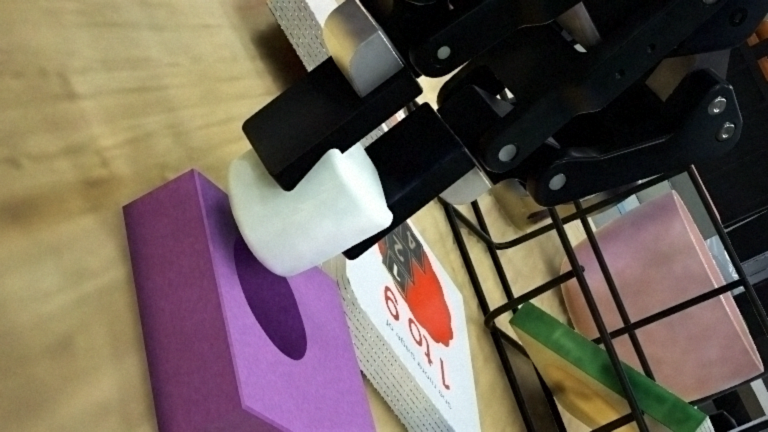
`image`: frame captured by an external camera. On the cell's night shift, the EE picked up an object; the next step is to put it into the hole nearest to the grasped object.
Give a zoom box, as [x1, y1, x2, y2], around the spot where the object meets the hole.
[90, 10, 510, 430]
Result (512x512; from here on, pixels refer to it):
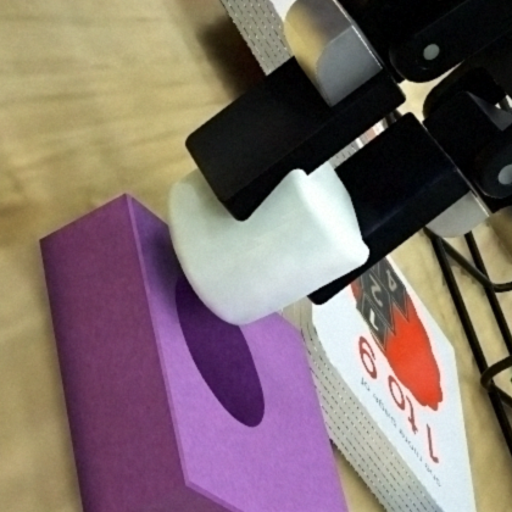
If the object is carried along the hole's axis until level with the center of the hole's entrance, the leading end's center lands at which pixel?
(172, 274)
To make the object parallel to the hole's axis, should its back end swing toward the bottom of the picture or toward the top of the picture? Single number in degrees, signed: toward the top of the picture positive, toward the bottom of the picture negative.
0
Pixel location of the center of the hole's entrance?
(219, 349)
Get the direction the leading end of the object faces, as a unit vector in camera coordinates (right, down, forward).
[-0.87, 0.44, 0.24]
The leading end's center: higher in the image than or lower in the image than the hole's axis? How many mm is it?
16.9 mm higher
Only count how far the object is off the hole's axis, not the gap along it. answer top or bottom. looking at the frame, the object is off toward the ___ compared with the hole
top
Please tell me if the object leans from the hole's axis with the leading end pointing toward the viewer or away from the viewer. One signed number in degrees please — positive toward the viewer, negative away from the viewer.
1
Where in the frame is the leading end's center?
(199, 260)
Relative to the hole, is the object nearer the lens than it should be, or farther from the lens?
Nearer
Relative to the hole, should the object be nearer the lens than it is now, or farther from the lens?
Farther
